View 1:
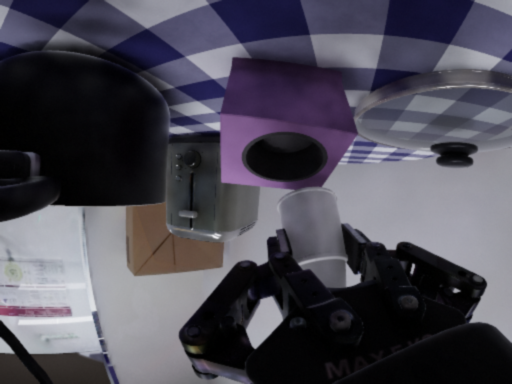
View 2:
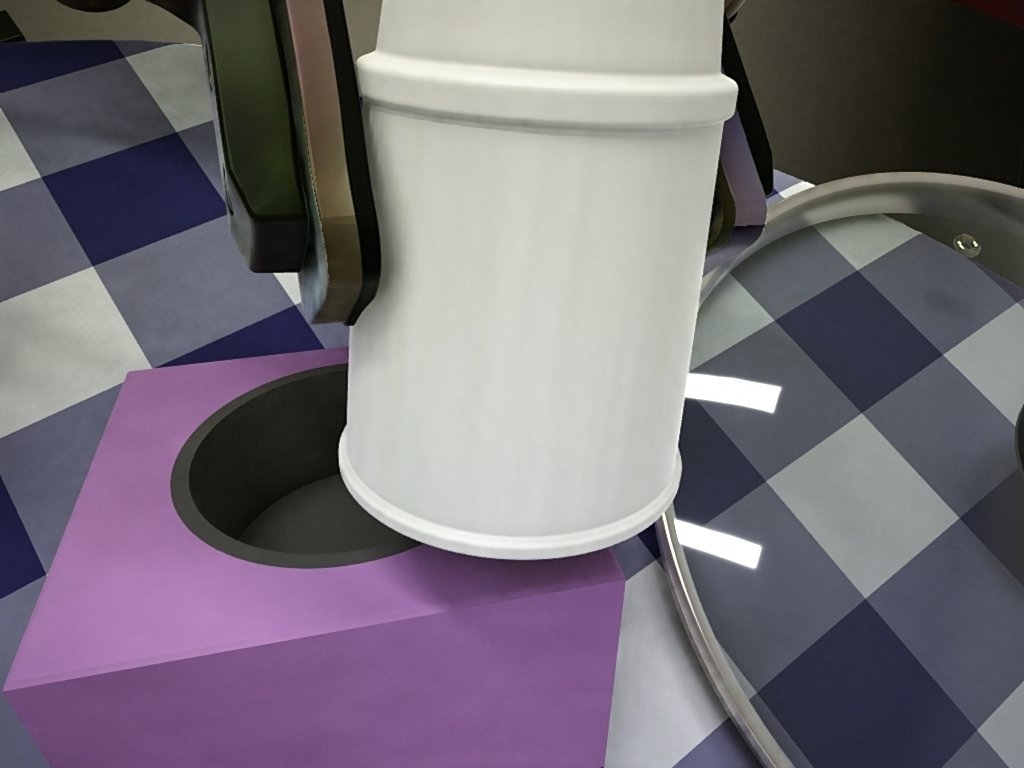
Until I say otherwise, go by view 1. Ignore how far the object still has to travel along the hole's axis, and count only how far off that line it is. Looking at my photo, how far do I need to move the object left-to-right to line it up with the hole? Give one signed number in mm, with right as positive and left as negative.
-14.5 mm
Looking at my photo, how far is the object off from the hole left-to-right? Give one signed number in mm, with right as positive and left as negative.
+14.5 mm
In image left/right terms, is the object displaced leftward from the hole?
No
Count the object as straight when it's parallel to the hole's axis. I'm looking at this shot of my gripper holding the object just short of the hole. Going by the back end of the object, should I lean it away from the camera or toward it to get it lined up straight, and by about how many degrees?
Away from the camera, 4°
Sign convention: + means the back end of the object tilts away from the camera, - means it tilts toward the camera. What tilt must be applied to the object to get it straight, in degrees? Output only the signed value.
+4
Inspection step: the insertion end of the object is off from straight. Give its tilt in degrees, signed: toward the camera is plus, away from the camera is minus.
-4°
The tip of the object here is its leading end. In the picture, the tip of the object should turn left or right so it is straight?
right
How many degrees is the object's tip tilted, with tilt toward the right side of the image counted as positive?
-7°
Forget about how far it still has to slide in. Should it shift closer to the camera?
Yes
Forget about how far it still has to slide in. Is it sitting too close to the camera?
No
